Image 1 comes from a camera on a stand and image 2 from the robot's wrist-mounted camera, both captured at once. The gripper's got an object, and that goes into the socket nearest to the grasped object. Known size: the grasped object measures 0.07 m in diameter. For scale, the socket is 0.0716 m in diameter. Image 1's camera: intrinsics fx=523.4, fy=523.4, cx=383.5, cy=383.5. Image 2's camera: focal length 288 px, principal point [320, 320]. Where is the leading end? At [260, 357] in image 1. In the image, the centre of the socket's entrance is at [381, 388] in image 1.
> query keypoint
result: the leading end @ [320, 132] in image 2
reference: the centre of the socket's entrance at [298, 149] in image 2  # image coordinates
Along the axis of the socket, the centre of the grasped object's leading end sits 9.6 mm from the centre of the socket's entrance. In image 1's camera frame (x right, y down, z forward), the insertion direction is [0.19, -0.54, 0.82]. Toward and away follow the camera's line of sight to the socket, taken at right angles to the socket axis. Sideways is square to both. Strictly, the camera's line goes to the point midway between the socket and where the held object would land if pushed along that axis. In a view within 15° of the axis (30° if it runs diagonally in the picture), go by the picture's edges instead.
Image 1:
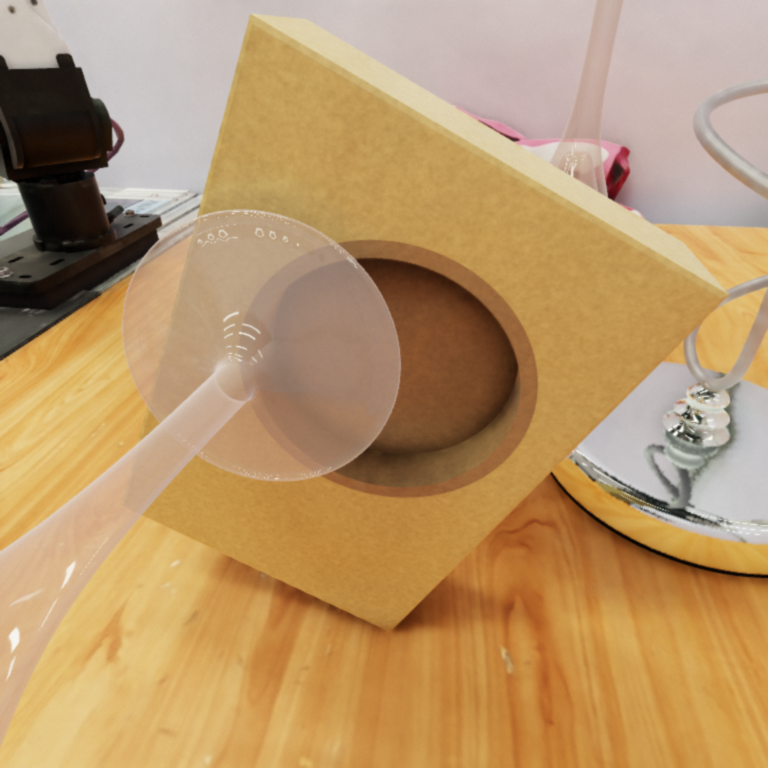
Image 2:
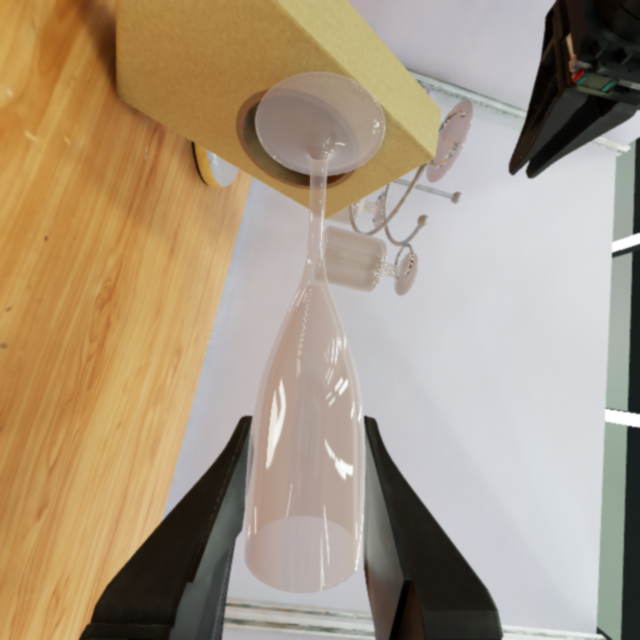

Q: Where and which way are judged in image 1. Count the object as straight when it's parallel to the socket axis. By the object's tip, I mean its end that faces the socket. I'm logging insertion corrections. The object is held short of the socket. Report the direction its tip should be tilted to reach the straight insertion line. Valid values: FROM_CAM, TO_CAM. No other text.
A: TO_CAM
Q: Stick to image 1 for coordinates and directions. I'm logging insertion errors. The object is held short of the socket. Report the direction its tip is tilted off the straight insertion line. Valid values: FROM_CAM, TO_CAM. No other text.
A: FROM_CAM
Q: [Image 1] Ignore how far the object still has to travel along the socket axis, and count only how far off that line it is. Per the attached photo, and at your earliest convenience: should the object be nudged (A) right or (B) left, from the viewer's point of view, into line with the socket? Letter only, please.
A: A
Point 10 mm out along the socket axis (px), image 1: [373, 410]
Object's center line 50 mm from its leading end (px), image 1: [150, 466]
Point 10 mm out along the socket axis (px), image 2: [294, 162]
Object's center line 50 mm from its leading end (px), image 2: [316, 218]
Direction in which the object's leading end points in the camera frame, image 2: [0.04, -0.99, 0.12]
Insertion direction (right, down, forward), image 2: [0.19, -0.96, 0.19]
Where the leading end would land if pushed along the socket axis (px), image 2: [323, 117]
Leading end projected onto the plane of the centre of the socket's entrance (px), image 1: [274, 339]
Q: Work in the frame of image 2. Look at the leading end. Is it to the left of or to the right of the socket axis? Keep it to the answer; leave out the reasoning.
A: Right
